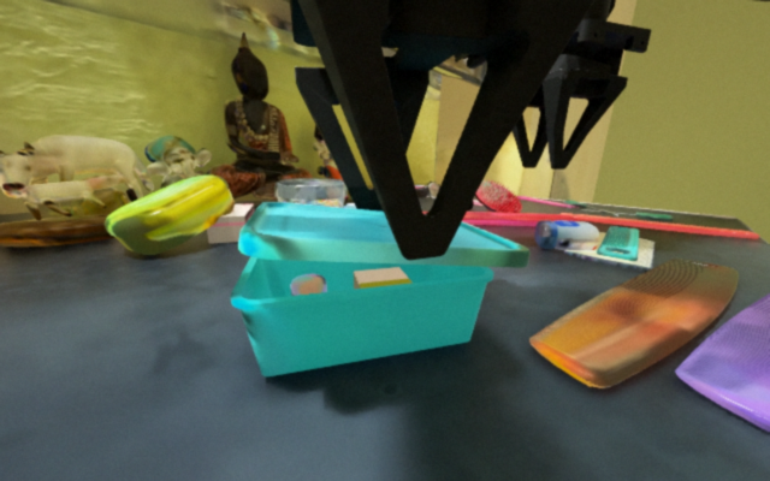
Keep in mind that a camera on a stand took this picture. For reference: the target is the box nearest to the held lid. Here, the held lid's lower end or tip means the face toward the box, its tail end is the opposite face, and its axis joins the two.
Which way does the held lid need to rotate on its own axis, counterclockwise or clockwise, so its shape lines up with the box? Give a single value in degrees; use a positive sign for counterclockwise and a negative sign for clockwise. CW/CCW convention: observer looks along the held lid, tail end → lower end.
-1.1
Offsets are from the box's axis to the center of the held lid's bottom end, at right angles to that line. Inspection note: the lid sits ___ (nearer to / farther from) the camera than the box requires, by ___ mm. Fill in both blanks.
Nearer to, 9 mm
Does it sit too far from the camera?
No.
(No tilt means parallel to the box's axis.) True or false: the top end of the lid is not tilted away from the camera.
False
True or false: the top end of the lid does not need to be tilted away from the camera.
True
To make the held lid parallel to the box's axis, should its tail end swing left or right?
Left
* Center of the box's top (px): (364, 260)
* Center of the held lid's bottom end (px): (384, 237)
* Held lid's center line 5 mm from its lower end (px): (385, 226)
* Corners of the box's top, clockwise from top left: (255, 246), (435, 235), (505, 277), (221, 308)
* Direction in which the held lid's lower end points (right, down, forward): [-0.14, 0.96, 0.24]
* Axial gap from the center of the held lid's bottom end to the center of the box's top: 14 mm
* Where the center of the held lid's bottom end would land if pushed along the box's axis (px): (383, 266)
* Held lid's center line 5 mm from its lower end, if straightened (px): (384, 226)
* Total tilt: 7.2 degrees
